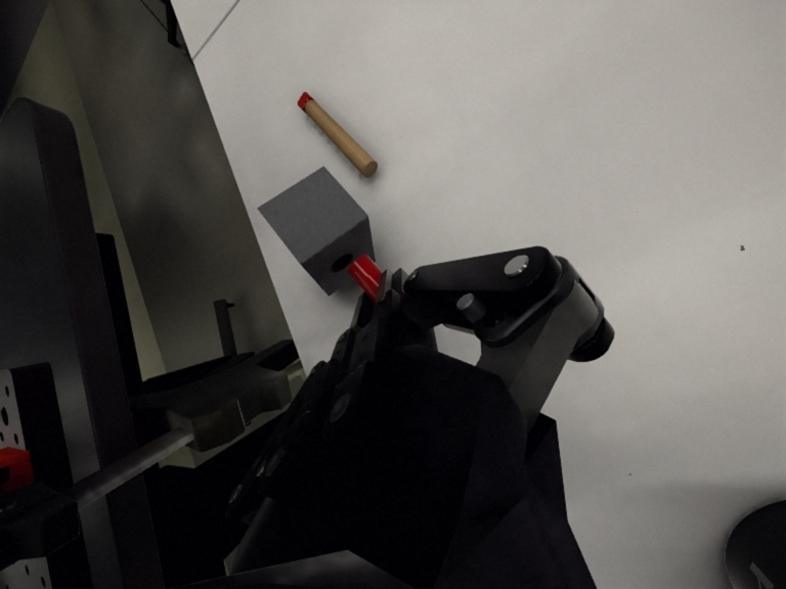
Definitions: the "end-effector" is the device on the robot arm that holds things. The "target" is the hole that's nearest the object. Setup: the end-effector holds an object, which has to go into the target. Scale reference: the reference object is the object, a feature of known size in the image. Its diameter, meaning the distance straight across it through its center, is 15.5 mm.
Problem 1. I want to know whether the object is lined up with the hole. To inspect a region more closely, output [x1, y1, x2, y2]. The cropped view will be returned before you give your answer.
[290, 210, 400, 320]
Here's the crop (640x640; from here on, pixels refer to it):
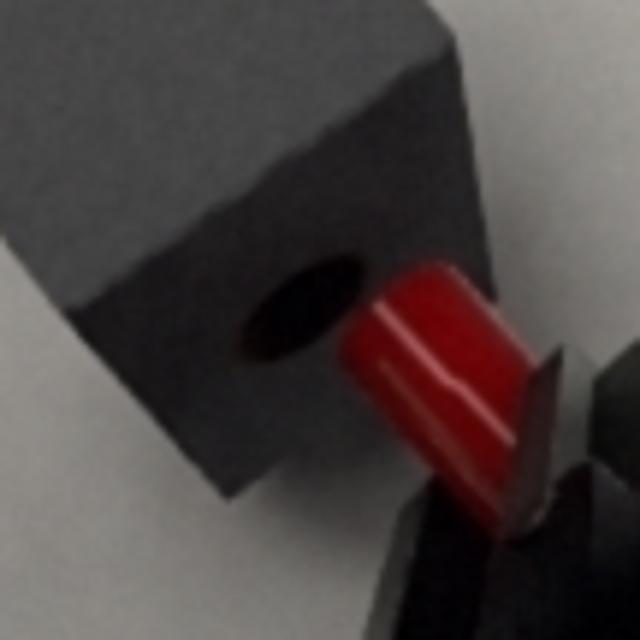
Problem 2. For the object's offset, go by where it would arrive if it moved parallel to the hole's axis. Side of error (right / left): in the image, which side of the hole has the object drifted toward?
Right
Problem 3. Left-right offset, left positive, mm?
-7.4 mm
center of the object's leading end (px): (396, 313)
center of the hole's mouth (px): (303, 311)
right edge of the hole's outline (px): (362, 263)
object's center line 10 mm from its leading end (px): (456, 384)
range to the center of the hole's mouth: 16.2 cm
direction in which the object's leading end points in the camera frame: [-0.64, -0.75, 0.16]
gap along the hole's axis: 8.0 mm
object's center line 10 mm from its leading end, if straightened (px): (455, 383)
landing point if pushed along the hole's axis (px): (350, 259)
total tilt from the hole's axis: 3°
